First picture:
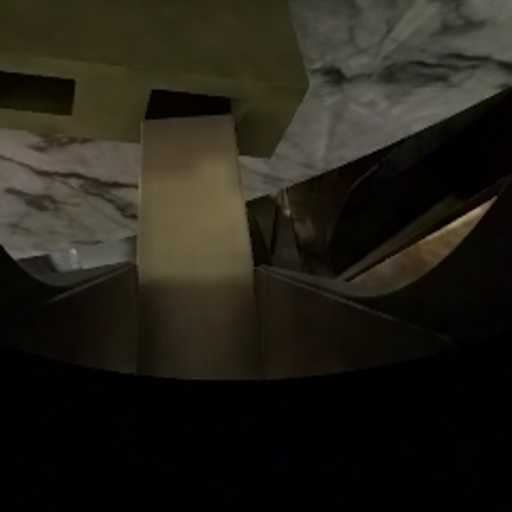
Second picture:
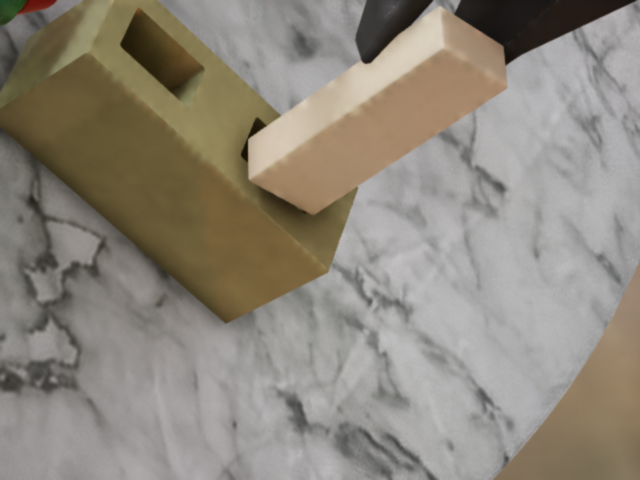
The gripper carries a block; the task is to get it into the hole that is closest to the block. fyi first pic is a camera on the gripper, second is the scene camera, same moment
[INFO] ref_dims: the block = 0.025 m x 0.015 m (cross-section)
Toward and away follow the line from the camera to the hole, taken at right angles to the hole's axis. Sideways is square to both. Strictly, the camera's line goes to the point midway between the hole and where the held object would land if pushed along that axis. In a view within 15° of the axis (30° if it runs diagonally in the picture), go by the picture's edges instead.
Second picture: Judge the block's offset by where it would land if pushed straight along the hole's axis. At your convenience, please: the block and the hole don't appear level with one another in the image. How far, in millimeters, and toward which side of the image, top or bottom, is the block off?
Toward the bottom, 3 mm

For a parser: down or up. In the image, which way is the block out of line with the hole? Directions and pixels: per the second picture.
down

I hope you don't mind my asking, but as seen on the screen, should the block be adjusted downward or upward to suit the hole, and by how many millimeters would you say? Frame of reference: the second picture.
Upward, 3 mm

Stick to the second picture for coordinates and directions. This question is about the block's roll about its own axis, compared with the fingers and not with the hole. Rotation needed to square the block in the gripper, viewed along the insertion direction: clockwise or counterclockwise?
Clockwise

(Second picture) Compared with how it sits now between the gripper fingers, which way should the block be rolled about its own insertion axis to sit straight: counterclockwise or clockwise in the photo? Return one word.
clockwise

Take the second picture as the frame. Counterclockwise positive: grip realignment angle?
-5°

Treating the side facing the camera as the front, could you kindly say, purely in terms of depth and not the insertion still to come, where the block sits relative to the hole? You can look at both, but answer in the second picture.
In front of it

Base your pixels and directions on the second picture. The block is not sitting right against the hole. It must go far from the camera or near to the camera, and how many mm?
Far from the camera, by 6 mm.

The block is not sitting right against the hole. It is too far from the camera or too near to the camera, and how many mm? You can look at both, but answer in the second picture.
Too near to the camera, by 6 mm.

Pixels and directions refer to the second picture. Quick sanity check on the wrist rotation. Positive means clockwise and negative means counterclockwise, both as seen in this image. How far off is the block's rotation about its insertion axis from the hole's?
-17°

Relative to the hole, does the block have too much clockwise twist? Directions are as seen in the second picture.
No.

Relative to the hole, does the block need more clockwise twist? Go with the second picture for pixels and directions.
Yes.

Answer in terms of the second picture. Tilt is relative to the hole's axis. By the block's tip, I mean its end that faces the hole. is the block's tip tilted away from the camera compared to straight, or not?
no

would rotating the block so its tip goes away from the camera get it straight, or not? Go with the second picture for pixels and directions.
yes

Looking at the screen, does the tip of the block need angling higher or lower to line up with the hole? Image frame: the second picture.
Higher

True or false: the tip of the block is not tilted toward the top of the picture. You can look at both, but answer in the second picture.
True
